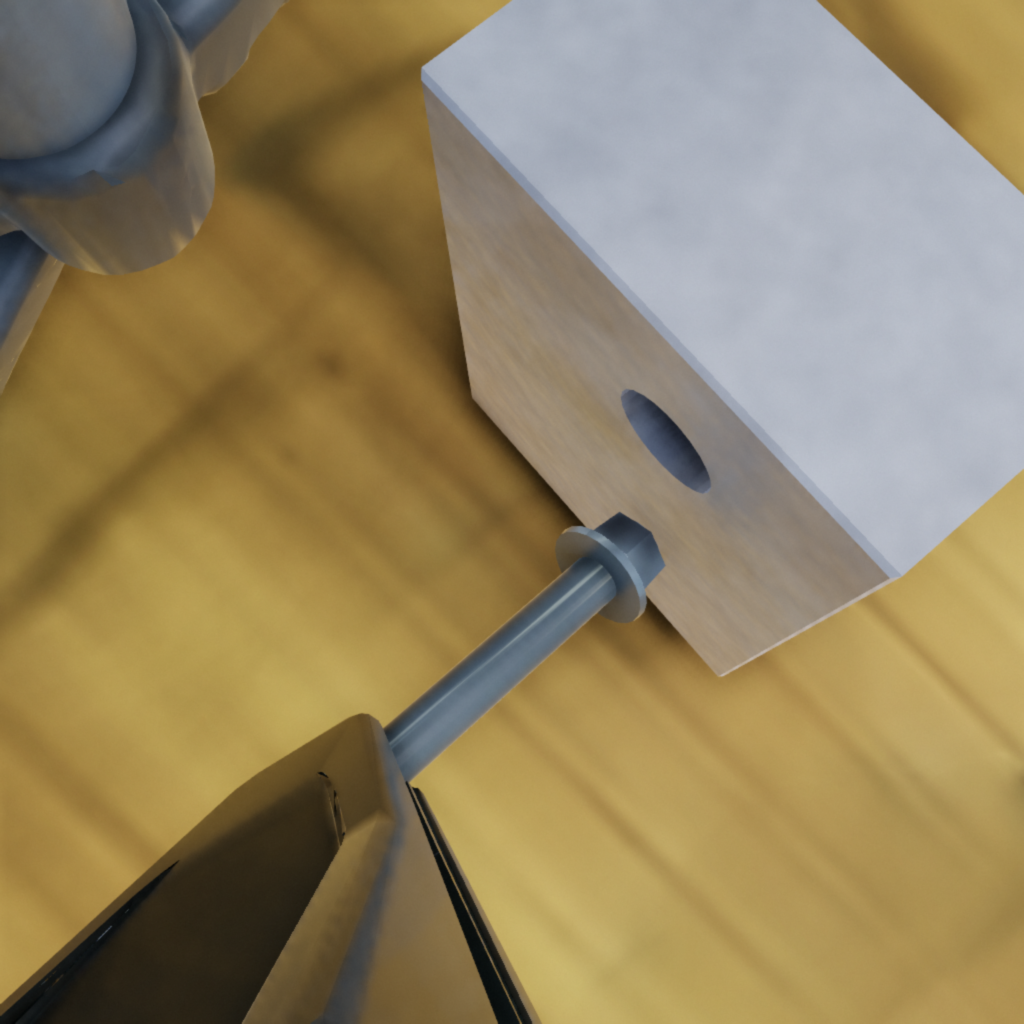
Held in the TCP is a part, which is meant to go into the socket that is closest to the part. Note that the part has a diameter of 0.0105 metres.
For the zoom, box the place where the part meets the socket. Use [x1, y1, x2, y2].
[240, 240, 840, 840]
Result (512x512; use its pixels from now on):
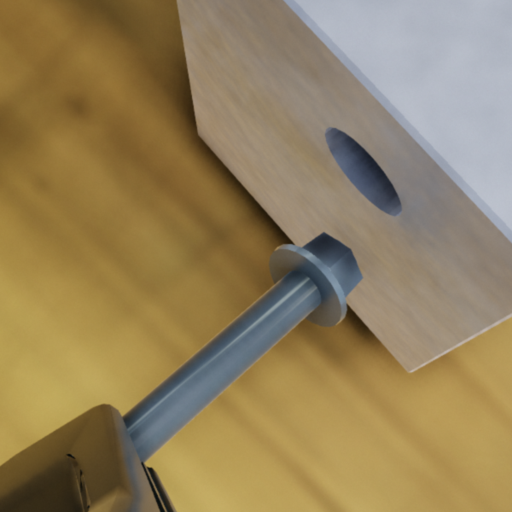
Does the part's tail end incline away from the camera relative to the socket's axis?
no
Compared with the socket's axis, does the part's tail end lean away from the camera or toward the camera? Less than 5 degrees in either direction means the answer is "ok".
toward
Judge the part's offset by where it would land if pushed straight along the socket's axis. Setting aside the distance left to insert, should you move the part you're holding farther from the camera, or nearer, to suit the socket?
Nearer
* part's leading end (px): x=339, y=257
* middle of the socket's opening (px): x=362, y=172
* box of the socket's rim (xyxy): [324, 127, 401, 216]
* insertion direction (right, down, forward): [0.77, -0.63, 0.14]
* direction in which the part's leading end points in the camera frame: [0.69, -0.55, 0.47]
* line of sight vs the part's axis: 58.2 degrees
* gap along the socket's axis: 5.9 mm
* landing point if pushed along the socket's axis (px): x=378, y=224
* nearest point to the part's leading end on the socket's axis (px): x=320, y=207
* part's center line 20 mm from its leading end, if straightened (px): x=201, y=373
